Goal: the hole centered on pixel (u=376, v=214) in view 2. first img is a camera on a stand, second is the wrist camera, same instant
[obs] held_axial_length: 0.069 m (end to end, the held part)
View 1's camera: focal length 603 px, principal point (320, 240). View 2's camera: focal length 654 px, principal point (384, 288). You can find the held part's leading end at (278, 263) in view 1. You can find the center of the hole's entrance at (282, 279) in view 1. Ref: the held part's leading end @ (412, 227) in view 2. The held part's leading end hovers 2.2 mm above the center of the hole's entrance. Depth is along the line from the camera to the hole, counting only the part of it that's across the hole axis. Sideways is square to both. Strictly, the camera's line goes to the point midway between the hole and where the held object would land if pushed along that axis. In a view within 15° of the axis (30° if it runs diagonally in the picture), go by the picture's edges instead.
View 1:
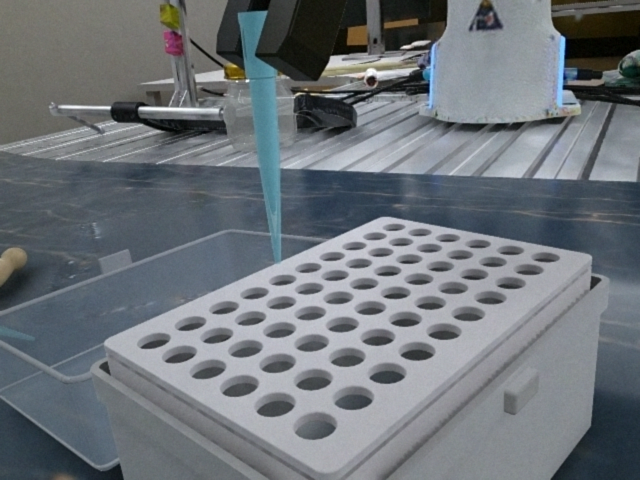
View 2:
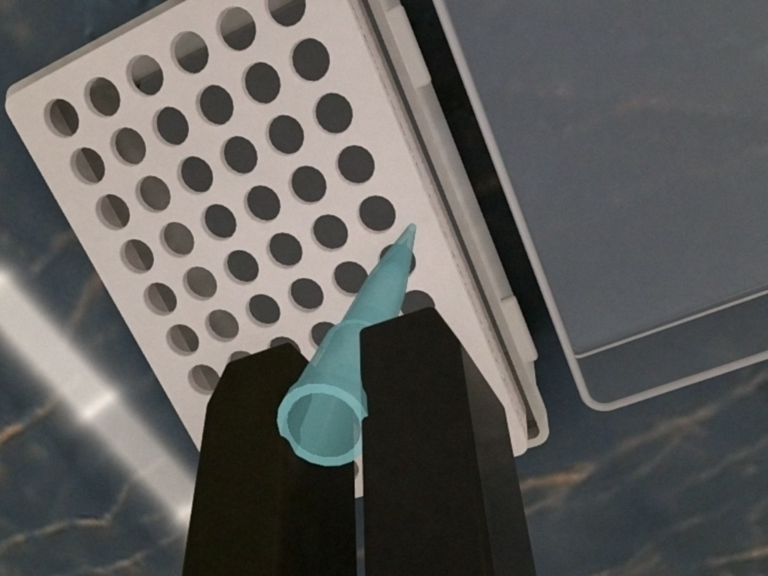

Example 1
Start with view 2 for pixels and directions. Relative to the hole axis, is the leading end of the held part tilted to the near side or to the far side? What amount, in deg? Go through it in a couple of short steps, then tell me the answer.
Leading end at (412, 227)
50 mm back along its center line: (361, 338)
If it were straight, that would be at (363, 330)
The difference has a component of 7.3 px to the far side
At about 7.24 px/mm, that's 7.3 / 7.24 = 1.0 mm
Its tail end leans asin(1.0 / 50) = 1° that way, so its leading end points to the near side
=> 1° to the near side
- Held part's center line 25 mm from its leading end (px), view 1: (270, 180)
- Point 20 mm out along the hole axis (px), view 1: (275, 212)
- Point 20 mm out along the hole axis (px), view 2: (355, 243)
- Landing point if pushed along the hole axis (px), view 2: (413, 224)
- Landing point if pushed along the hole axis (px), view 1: (278, 270)
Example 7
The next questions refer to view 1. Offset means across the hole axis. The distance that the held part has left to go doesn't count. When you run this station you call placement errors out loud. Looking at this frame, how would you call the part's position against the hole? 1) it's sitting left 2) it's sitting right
1
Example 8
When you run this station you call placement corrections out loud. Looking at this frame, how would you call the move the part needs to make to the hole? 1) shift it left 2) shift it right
2
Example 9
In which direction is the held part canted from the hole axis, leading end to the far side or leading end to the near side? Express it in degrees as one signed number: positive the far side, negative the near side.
0
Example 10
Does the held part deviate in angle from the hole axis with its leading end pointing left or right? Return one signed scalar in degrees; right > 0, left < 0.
-1
